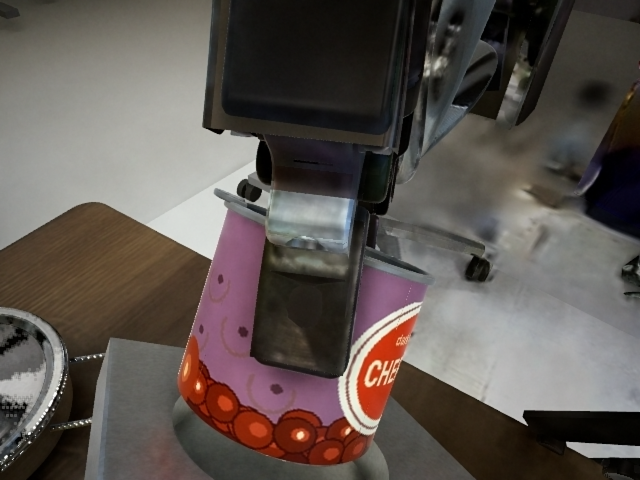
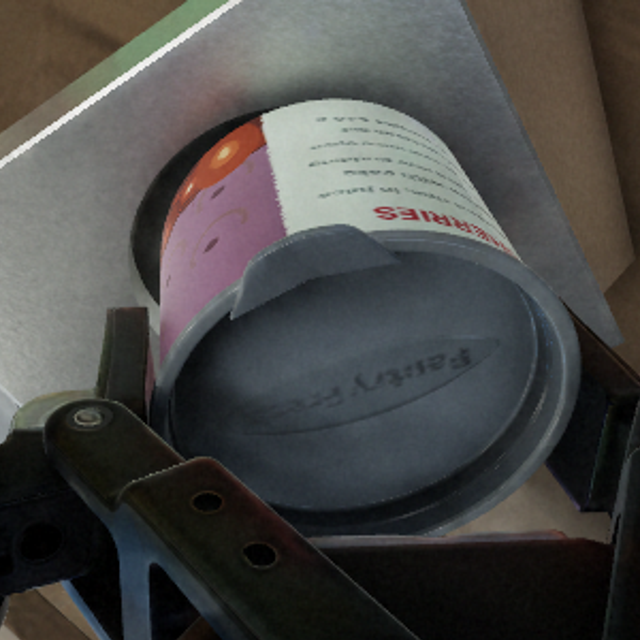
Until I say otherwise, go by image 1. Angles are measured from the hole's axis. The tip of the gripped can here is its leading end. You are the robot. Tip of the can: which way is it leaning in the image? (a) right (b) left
b
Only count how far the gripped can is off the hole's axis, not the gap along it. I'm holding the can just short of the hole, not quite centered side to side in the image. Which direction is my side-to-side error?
Leftward.
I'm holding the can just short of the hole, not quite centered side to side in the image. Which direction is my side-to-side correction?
Rightward.
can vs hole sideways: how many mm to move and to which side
5.5 mm, right
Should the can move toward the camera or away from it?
toward
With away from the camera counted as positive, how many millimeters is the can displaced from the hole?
5.7 mm
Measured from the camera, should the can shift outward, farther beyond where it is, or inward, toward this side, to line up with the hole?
Inward
